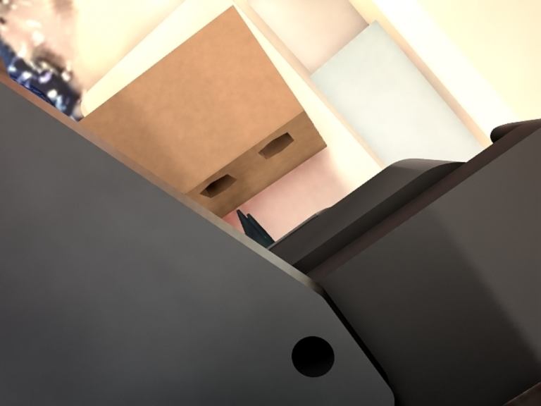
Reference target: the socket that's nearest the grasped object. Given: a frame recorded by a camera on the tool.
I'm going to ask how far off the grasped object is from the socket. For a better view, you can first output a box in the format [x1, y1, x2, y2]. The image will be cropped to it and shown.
[150, 120, 280, 250]
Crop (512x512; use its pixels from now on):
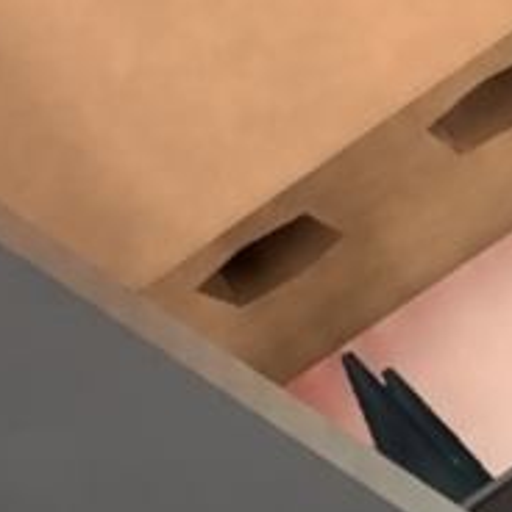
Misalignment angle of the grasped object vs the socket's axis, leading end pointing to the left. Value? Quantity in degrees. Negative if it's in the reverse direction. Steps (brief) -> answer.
Leading end at (366, 361)
10 mm back along its center line: (433, 468)
If it were straight, that would be at (431, 469)
The difference has a component of 2.3 px to the right
At about 13.05 px/mm, that's 2.3 / 13.05 = 0.2 mm
Its rear end leans asin(0.2 / 10) = 1° that way, so its leading end points to the left
=> 1
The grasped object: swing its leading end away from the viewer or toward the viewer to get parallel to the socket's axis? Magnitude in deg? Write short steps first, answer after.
If it were straight, the grasped object would be seen about 75° from end-on
It's seen about 75° from end-on
Its rear end leans 75 - 75 = 0°
=> 0°
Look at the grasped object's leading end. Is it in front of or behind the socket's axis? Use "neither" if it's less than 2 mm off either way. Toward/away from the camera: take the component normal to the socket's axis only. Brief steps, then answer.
Leading end at (366, 361), socket at (271, 262)
Gap along the axis ≈ 12.1 mm
Pushed straight in, it lands at (290, 236)
Its miss has a component of 12.0 px toward the viewer
Scale that way ≈ 4.09 px/mm
Offset = 12.0 / 4.09 = 2.9 mm
=> In front
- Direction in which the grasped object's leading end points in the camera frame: [-0.53, -0.82, 0.24]
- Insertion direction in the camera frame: [-0.51, -0.82, 0.25]
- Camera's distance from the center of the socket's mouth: 16.1 cm
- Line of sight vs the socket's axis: 71°
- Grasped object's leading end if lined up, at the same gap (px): (345, 385)
